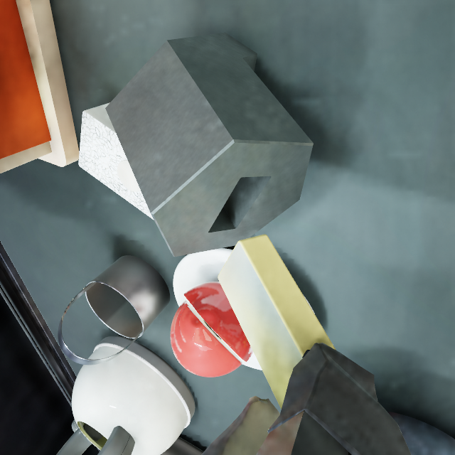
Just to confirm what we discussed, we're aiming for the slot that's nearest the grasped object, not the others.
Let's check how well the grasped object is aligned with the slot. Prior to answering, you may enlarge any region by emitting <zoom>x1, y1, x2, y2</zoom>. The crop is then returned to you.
<zoom>90, 130, 350, 390</zoom>
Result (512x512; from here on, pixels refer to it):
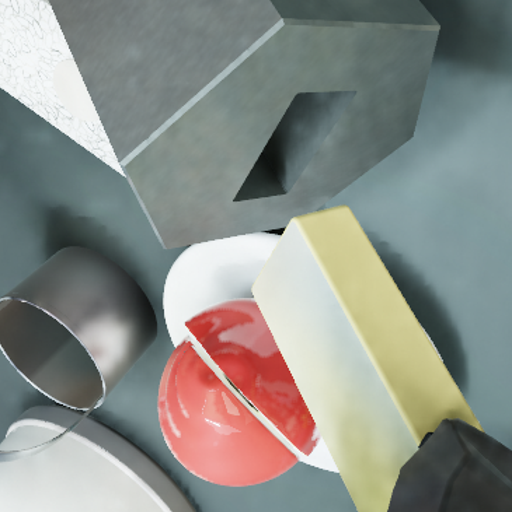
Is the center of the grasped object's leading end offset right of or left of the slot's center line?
left
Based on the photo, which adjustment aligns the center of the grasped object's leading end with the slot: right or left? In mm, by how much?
8.0 mm right
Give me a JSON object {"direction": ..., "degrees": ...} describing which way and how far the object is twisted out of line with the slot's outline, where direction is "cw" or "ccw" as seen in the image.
{"direction": "ccw", "degrees": 7}
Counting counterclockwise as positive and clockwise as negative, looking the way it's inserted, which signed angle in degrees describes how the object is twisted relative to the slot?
7°
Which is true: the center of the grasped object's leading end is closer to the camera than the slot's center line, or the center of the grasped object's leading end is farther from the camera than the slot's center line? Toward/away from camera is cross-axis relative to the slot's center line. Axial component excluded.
farther
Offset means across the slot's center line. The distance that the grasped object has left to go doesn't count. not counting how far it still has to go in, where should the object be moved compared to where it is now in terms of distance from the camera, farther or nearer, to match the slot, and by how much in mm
nearer, 11.3 mm
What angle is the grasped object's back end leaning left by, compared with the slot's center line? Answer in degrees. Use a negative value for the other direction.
1
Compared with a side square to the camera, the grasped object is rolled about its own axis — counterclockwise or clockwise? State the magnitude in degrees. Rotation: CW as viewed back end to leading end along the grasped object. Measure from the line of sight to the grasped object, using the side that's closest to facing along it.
32° clockwise
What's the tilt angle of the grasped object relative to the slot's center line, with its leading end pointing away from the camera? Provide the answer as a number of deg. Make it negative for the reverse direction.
-1
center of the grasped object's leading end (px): (294, 247)
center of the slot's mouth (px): (291, 149)
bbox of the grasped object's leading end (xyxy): [249, 200, 346, 288]
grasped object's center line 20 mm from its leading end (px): (349, 348)
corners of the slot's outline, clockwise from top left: (296, 92), (358, 90), (287, 193), (231, 202)
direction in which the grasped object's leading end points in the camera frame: [-0.43, -0.79, 0.44]
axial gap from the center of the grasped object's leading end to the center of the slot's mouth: 11.4 mm
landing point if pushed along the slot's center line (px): (267, 197)
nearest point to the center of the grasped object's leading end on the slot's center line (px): (323, 202)
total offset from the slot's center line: 13.8 mm
